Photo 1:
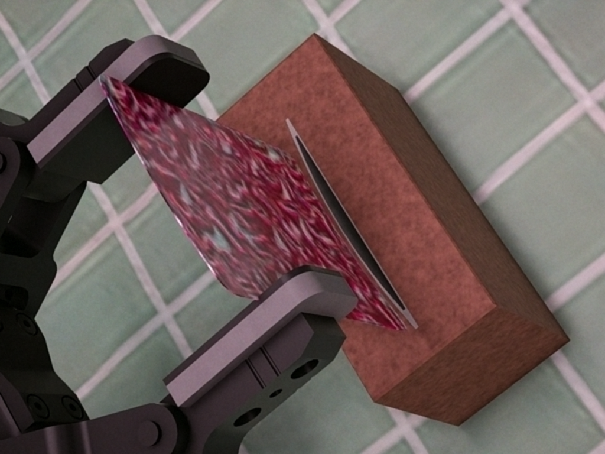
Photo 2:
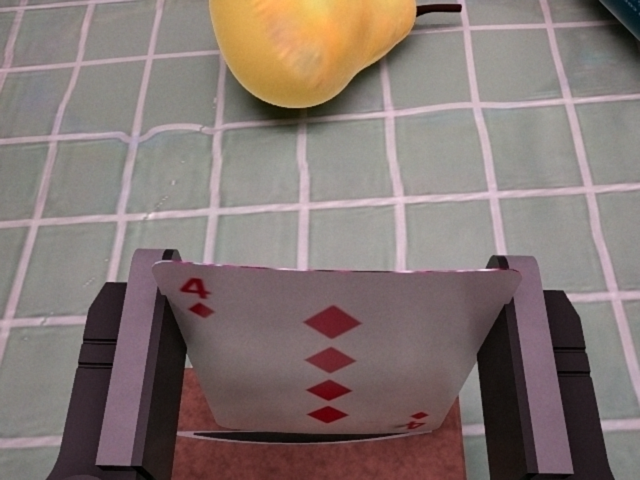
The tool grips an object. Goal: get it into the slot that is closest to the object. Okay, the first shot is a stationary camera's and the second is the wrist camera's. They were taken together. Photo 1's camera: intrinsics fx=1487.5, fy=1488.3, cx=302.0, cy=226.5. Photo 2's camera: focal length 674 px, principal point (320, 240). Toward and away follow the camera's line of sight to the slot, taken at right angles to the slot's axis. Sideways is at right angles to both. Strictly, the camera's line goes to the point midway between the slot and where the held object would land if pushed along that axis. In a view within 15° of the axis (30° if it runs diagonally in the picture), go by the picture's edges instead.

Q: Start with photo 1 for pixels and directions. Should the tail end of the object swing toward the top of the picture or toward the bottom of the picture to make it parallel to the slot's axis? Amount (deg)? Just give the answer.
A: Up, 3°

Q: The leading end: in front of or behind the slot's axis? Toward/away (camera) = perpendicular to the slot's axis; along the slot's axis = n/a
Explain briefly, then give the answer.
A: Photo 1: leading end at (347, 242), slot at (344, 222)
Photo 2: leading end at (328, 431), slot at (299, 437)
Let g be the gap along the axis, d the offset away from photo 1's camera, and s the offset downward in photo 1
s ≈ 4.1 mm
In photo 1 it looks -2.7 mm out along the axis: 0.53 g + 0.85 d - 0.01 s = -2.7
In photo 2 it looks 7.2 mm across the axis (right is positive): -1.0 d + 0.04 s = 7.2
Solving: g = 6.3 mm, d = -7.0 mm
Final answer: In front

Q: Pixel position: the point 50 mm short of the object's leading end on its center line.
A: (247, 209)

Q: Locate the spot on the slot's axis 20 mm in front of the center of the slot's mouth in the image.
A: (304, 203)

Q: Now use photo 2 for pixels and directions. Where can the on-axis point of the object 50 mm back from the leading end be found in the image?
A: (332, 358)

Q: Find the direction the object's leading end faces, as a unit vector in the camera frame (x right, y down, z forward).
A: [0.00, 0.52, 0.85]

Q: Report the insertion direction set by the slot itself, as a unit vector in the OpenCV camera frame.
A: [0.10, 0.52, 0.85]

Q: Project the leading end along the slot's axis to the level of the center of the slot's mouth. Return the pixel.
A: (330, 437)

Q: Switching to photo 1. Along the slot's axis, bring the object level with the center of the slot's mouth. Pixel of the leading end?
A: (359, 247)
